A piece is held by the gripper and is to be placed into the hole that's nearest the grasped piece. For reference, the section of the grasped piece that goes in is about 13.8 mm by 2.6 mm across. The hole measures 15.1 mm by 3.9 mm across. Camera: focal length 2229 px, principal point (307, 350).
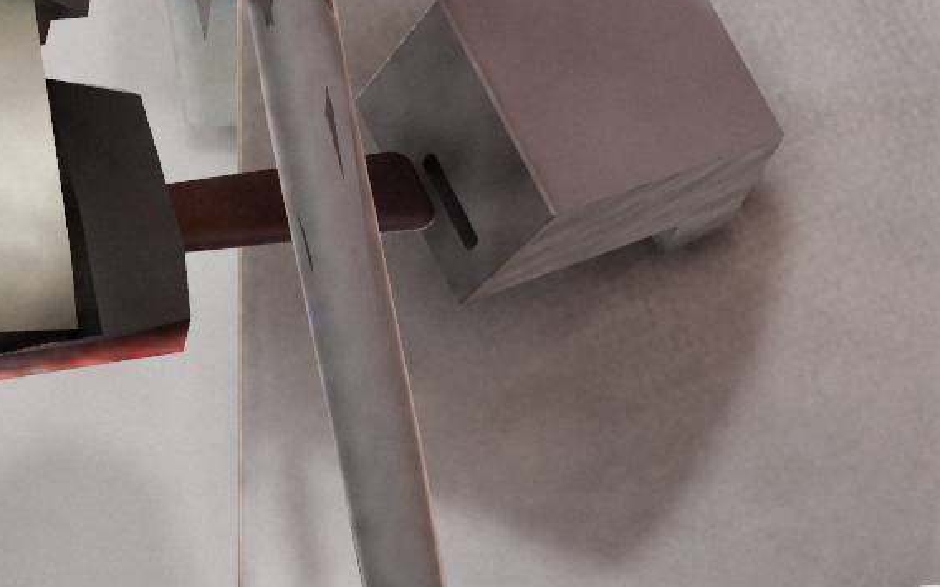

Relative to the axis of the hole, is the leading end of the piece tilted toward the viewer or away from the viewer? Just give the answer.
Toward

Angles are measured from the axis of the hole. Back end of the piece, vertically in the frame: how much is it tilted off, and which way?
9.8°, up

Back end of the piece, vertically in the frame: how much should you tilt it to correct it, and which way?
9.8°, down

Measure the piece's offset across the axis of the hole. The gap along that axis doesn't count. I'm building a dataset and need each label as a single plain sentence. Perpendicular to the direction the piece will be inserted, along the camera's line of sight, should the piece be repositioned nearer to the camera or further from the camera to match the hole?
It should be repositioned nearer to the camera.

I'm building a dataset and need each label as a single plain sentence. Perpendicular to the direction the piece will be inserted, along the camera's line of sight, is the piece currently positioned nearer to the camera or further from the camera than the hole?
It is positioned further from the camera.

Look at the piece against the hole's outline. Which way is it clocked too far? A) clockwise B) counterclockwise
B

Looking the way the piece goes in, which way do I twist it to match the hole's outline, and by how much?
Clockwise, 16.5°

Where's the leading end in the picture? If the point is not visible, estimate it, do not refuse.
(422, 187)

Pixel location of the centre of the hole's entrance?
(450, 201)

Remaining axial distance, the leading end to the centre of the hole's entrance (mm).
2.6 mm

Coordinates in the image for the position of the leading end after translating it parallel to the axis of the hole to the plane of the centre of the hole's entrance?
(437, 183)
